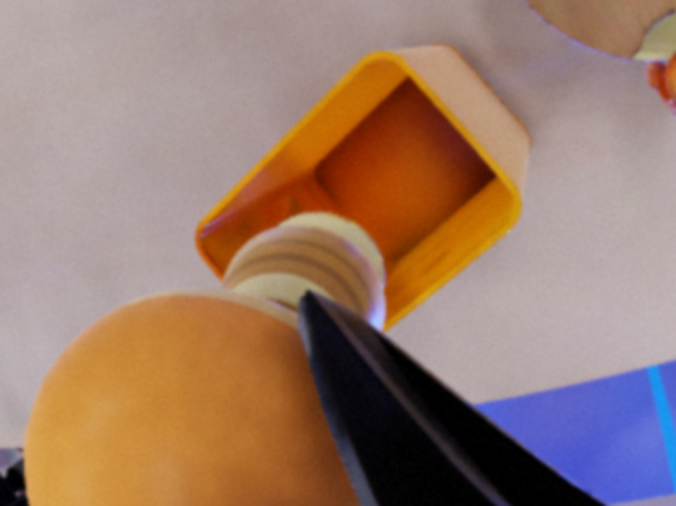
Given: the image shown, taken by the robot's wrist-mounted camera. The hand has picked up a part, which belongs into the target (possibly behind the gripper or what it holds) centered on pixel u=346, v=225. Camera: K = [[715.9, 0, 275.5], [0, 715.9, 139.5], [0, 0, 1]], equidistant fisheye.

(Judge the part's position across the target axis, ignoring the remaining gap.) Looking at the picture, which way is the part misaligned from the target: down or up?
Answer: Down

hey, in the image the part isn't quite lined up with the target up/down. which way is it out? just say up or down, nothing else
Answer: down

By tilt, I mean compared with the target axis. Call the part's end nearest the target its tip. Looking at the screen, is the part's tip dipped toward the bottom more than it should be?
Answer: Yes

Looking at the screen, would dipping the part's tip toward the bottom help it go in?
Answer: No
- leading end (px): (320, 274)
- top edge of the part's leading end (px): (321, 211)
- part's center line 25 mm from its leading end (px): (297, 311)
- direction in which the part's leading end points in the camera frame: [0.24, -0.11, 0.97]
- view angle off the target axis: 22°
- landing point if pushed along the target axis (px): (358, 235)
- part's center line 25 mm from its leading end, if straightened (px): (281, 314)
